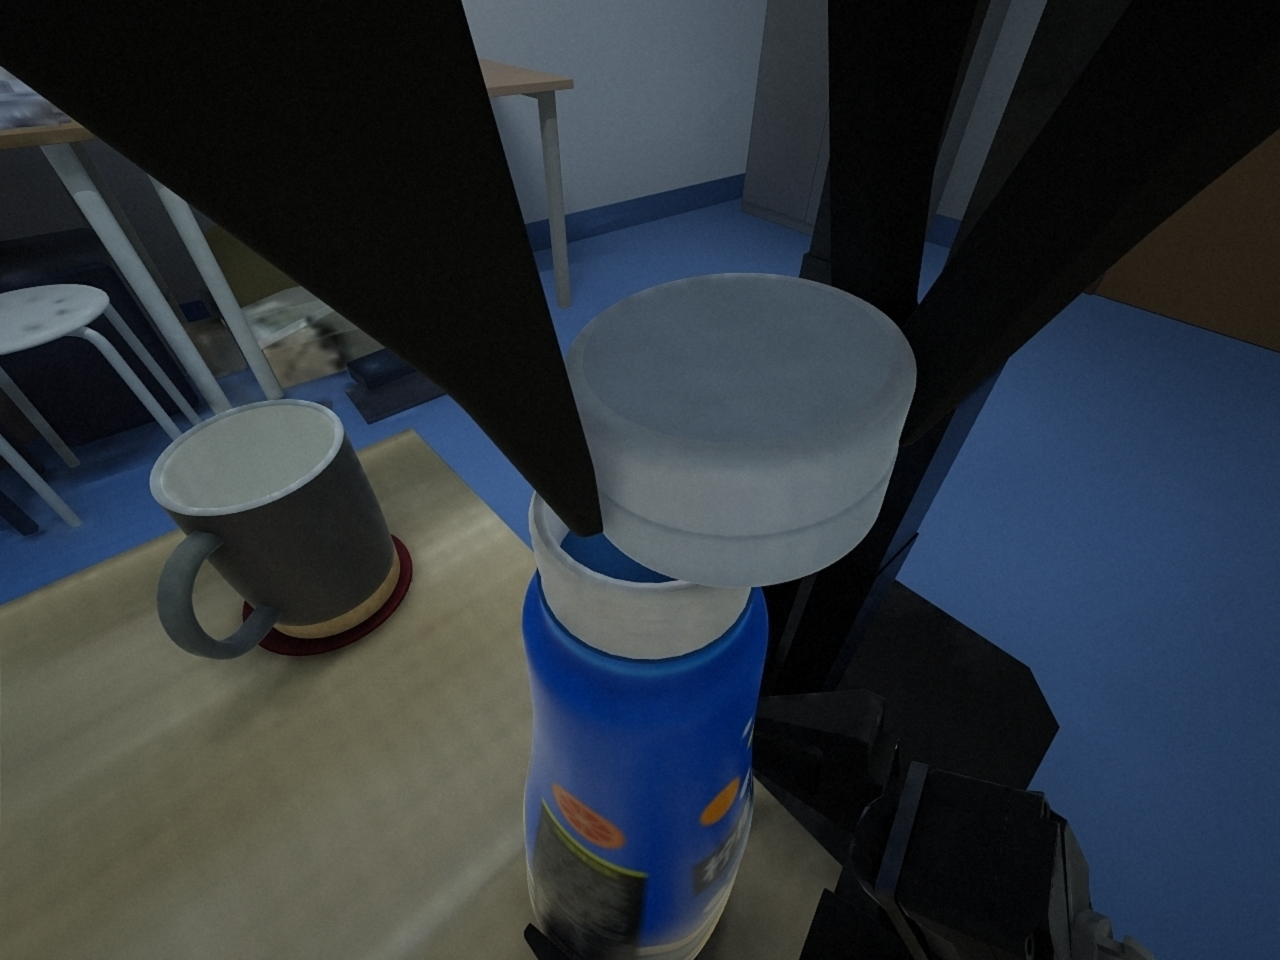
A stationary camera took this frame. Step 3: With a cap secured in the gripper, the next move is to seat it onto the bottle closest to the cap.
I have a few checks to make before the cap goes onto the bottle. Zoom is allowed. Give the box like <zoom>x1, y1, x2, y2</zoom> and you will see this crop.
<zoom>310, 40, 1040, 770</zoom>
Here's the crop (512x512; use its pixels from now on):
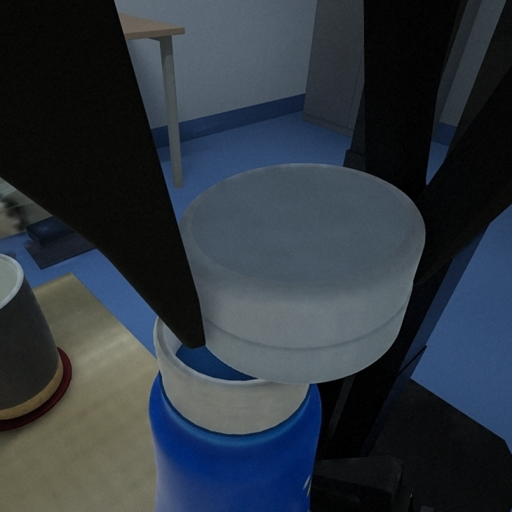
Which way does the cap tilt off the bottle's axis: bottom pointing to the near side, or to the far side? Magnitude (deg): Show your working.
If it were straight, the cap would be seen about 49° from end-on
It's seen about 46° from end-on
Its upper end leans 49 - 46 = 3° to the near side, so its bottom points to the far side
Answer: Far side, 3°
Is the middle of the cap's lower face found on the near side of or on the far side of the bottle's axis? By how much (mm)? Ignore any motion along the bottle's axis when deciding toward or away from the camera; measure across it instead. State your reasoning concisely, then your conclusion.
Bottom at [293, 300], bottle at [237, 321]
Gap along the axis ≈ 5.3 mm
Pushed straight on, it lands at [290, 319]
Its miss has a component of 7.6 px to the far side
Scale that way ≈ 3.32 px/mm
Offset = 7.6 / 3.32 = 2.3 mm
Answer: Far side, 2.3 mm
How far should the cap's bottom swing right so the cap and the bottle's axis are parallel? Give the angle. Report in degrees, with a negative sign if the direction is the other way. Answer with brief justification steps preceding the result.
Bottom at [293, 300]
20 mm back along its center line: [295, 213]
If it were straight, that would be at [307, 211]
The difference has a component of 12.4 px left
At about 6.05 px/mm, that's 12.4 / 6.05 = 2.0 mm
Its upper end leans asin(2.0 / 20) = 6° that way, so its bottom points right
Answer: -6
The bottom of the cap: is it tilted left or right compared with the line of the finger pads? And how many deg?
0°
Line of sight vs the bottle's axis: 45°
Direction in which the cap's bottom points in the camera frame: [0.10, 0.71, 0.70]
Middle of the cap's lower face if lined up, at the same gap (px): [237, 303]
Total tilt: 6°
